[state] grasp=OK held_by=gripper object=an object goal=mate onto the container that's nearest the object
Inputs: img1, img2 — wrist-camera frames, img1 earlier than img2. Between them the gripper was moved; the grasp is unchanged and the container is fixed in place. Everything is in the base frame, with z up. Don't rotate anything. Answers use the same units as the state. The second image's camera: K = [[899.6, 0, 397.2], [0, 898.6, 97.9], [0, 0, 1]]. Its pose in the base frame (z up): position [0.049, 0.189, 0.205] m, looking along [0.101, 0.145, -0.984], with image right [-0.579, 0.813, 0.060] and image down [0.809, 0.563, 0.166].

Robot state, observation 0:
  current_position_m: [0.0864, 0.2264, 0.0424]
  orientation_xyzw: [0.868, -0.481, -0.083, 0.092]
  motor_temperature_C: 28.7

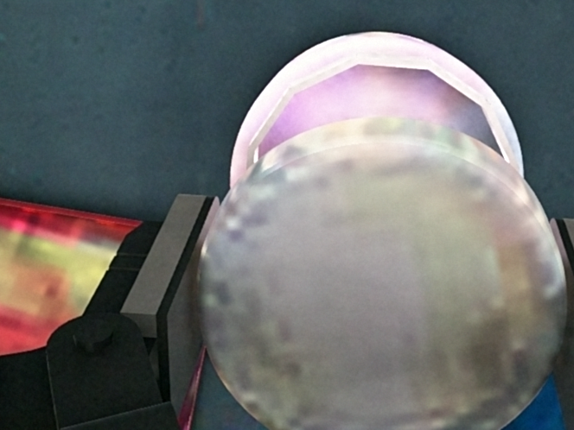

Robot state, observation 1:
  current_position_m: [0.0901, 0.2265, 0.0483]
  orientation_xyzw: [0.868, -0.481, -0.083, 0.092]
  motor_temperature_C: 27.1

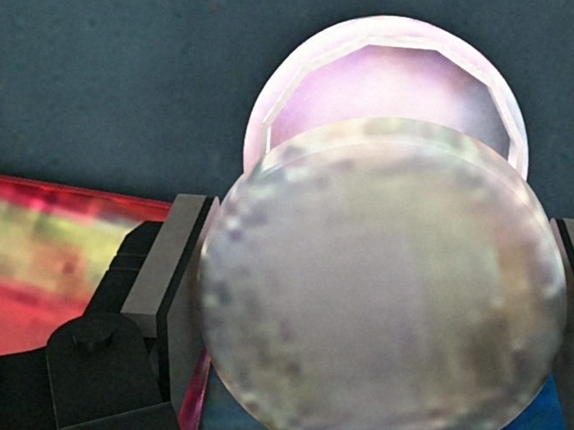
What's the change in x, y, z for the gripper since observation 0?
[0.0037, 0.0001, 0.0059]
